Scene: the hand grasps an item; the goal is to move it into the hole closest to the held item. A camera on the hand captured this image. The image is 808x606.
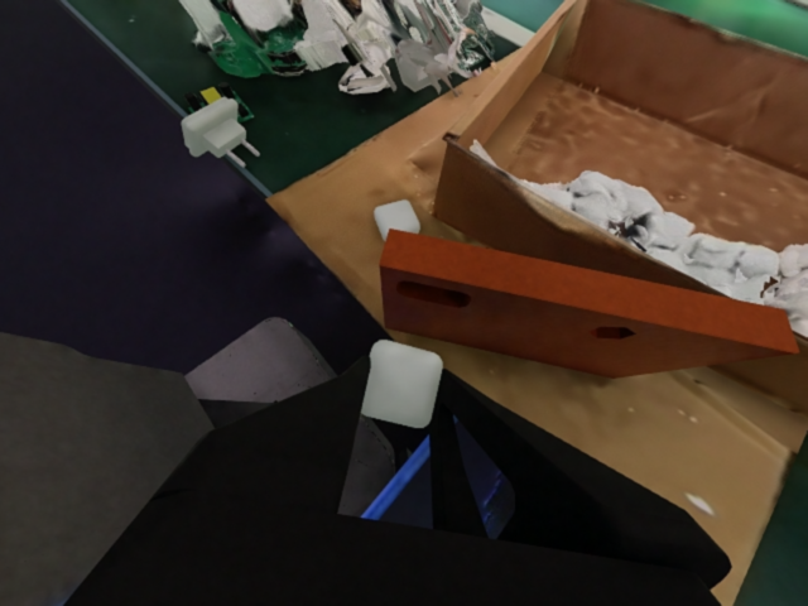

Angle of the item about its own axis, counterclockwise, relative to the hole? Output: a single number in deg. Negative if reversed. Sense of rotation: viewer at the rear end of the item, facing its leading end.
-9

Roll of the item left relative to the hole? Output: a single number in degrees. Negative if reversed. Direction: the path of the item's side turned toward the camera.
-9

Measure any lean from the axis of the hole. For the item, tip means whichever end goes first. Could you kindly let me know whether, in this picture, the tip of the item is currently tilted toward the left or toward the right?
The tip is tilted toward the right.

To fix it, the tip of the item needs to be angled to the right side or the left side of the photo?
It needs to be angled to the left side.

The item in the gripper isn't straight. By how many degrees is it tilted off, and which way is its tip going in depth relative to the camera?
11°, tip toward the camera

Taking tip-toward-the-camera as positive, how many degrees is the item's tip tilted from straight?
11 degrees

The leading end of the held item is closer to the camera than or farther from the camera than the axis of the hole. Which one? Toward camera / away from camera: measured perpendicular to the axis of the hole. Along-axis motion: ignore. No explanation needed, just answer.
farther

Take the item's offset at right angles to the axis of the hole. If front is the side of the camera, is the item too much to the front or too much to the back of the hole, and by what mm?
Too much to the back, 3.4 mm.

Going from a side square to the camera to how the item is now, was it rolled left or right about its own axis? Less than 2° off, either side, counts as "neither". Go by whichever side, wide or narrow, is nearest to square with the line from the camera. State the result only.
right

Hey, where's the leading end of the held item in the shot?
(409, 346)

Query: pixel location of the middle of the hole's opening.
(432, 294)

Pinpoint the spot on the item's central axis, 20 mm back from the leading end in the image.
(397, 395)

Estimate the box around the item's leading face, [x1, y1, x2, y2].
[378, 337, 441, 354]

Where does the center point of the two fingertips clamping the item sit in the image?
(400, 375)

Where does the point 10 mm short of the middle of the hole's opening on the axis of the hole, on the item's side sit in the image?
(428, 316)

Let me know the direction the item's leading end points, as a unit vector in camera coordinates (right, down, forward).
[0.25, -0.95, 0.19]

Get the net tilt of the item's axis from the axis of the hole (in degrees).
11
